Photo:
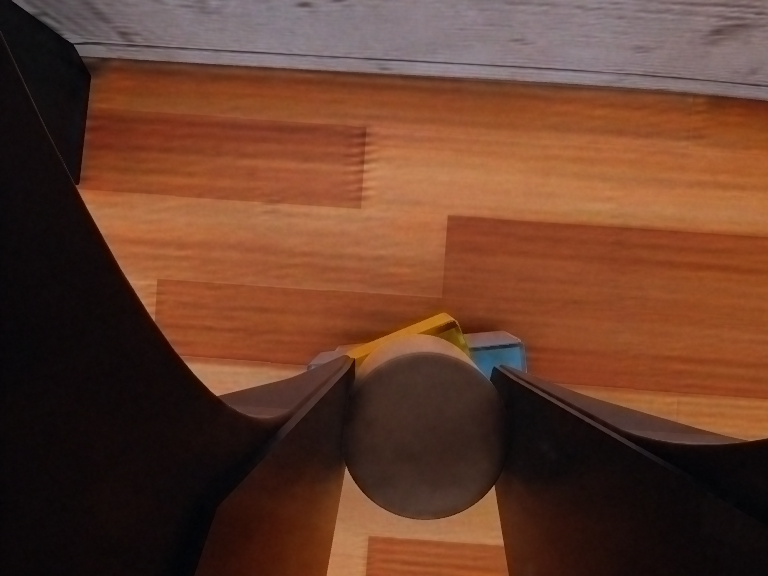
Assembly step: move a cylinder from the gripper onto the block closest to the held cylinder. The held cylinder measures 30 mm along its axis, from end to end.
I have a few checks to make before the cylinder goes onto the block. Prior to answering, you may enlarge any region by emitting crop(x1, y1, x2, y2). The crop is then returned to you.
crop(250, 230, 560, 540)
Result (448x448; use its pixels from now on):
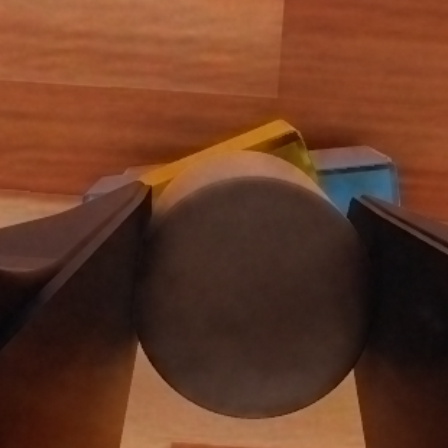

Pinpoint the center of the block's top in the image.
(245, 250)

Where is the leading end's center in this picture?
(242, 246)

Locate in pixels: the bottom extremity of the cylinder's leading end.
(241, 341)

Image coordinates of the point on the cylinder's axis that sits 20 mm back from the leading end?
(248, 278)

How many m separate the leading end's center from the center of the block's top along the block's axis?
Can't tell exactly when looking along the axis: probably 0.0000 to 0.0150 m. A side view would settle it.

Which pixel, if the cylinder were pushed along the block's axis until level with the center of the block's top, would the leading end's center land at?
(240, 240)

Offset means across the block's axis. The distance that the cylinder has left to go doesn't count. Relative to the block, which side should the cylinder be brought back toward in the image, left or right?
Right

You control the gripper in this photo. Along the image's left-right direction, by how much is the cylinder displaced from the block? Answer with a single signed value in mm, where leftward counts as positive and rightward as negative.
+0.7 mm

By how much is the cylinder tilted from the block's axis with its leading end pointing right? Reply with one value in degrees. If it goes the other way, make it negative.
-0.3

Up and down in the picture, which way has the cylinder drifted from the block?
Up

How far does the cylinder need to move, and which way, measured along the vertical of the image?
1.6 mm toward the bottom

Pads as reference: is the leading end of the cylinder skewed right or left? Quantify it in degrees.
0.1° right
